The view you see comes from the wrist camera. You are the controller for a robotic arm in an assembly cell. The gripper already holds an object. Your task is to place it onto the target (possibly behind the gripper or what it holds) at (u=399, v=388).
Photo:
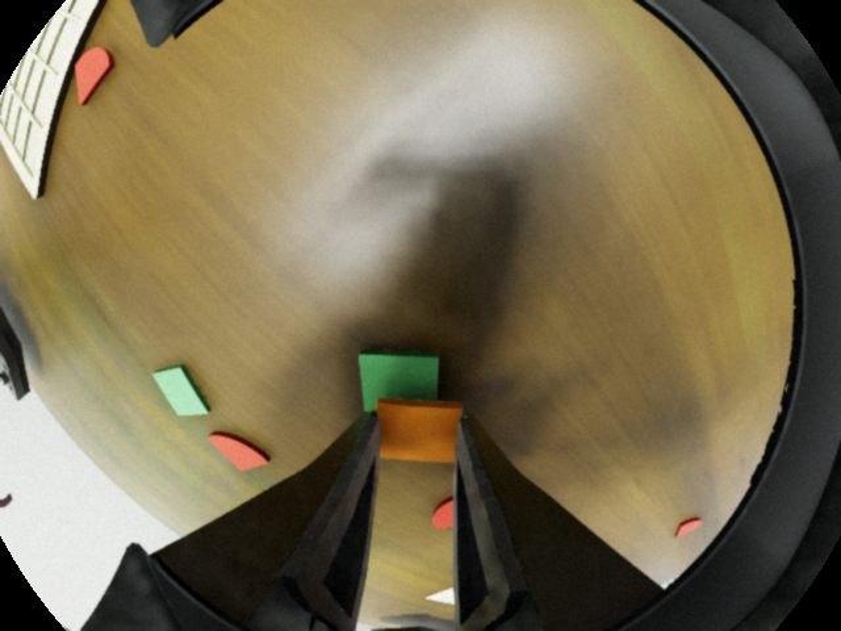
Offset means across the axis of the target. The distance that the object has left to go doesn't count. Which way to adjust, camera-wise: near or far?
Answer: Near.
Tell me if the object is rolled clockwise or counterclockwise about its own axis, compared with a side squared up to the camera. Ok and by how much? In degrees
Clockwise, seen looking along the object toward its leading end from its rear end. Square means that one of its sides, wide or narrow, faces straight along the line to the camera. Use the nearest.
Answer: 2° counterclockwise
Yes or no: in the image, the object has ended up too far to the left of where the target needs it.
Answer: No
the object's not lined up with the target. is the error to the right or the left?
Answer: to the right
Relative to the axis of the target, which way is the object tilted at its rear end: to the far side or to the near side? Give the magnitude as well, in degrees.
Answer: 1° to the far side
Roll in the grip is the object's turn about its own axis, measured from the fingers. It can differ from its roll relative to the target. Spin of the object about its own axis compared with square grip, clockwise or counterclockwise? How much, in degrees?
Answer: 0°
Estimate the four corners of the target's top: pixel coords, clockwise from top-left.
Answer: (357, 353), (439, 357), (436, 418), (364, 414)
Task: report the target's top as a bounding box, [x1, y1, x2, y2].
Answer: [357, 353, 439, 418]
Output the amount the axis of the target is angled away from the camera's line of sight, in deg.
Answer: 39
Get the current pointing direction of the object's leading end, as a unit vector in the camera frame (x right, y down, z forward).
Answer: [0.06, -0.44, 0.90]
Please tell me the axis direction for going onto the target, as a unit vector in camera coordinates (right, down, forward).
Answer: [0.07, -0.42, 0.90]
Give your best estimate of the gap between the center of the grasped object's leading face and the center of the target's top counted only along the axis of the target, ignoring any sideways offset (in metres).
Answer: 0.0092
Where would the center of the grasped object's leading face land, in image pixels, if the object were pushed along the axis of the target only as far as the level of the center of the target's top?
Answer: (420, 409)
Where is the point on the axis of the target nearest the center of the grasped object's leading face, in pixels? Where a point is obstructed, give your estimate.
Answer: (395, 406)
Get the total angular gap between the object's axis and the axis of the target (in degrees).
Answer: 1
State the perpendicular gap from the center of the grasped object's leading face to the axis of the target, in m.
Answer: 0.0113
